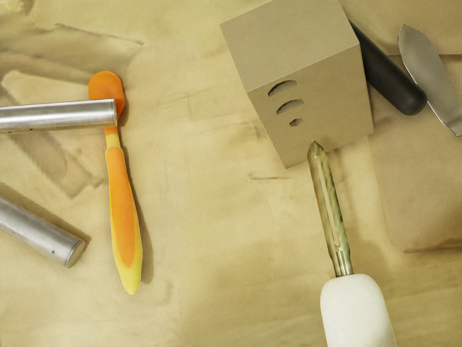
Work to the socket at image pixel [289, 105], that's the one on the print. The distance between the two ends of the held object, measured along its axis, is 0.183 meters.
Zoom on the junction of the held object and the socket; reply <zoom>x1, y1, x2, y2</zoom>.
<zoom>200, 50, 390, 240</zoom>
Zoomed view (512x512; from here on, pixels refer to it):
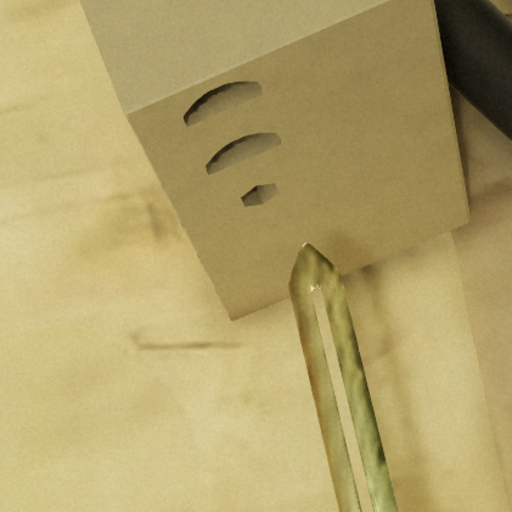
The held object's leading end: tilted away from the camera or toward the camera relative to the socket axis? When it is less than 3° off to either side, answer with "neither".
neither
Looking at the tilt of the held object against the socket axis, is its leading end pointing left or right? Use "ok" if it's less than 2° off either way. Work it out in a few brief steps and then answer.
Leading end at (305, 243)
30 mm back along its center line: (340, 395)
If it were straight, that would be at (366, 385)
The difference has a component of 28.1 px left
At about 5.75 px/mm, that's 28.1 / 5.75 = 4.9 mm
Its rear end leans asin(4.9 / 30) = 9° that way, so its leading end points right
=> Right
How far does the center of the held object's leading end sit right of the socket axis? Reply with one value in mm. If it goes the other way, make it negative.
4.1
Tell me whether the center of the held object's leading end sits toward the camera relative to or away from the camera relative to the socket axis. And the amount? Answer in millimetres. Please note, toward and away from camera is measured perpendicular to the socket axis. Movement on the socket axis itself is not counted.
Toward, 7.1 mm
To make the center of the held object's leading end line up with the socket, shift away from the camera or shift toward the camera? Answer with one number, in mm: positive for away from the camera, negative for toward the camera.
7.1
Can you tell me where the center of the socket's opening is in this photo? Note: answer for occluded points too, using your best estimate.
(241, 149)
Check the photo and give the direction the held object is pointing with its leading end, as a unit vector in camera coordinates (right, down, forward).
[-0.16, -0.91, 0.39]
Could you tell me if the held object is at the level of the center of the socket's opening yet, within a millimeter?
No
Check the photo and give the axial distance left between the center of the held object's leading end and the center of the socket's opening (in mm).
27.3 mm
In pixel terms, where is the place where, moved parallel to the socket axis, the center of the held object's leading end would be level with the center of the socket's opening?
(253, 124)
